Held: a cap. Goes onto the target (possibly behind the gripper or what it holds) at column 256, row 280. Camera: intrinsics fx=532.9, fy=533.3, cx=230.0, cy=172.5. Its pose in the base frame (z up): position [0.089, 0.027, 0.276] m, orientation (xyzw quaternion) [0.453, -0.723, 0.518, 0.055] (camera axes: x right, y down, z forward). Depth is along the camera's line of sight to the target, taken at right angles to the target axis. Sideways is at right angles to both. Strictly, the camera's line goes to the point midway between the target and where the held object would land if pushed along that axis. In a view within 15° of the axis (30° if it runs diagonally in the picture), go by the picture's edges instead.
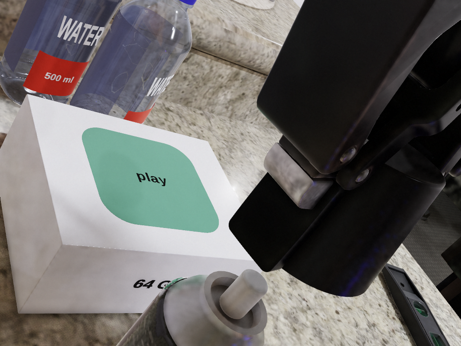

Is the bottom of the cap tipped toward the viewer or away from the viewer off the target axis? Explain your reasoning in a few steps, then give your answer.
If it were straight, the cap would be seen about 62° from end-on
It's seen about 65° from end-on
Its top leans 65 - 62 = 3° away from the viewer, so its bottom points toward the viewer
Answer: toward
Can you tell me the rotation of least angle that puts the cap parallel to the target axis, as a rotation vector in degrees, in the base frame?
[-1, -10, 0]
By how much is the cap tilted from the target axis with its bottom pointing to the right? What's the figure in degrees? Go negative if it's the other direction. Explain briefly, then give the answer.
Bottom at [306, 245]
10 mm back along its center line: [320, 224]
If it were straight, that would be at [323, 227]
The difference has a component of 4.7 px to the left
At about 2.87 px/mm, that's 4.7 / 2.87 = 1.6 mm
Its top leans asin(1.6 / 10) = 9° that way, so its bottom points to the right
Answer: 9
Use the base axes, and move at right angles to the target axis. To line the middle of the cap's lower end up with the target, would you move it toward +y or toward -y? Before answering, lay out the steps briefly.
Move to the right ≈ -4.6 mm, along [-0.97, -0.24, 0.00]
Move away from the viewer ≈ -2.2 mm, along [0.24, -0.97, 0.00]
y: -4.6 × -0.24 + -2.2 × -0.97 = 3.2 mm
Answer: +y
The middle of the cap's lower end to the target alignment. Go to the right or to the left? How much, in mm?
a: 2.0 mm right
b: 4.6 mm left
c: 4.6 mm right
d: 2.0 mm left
b
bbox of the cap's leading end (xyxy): [244, 202, 368, 297]
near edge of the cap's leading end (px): [283, 270]
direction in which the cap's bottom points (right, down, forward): [-0.45, 0.81, 0.38]
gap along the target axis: 24.4 mm
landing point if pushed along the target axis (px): [267, 286]
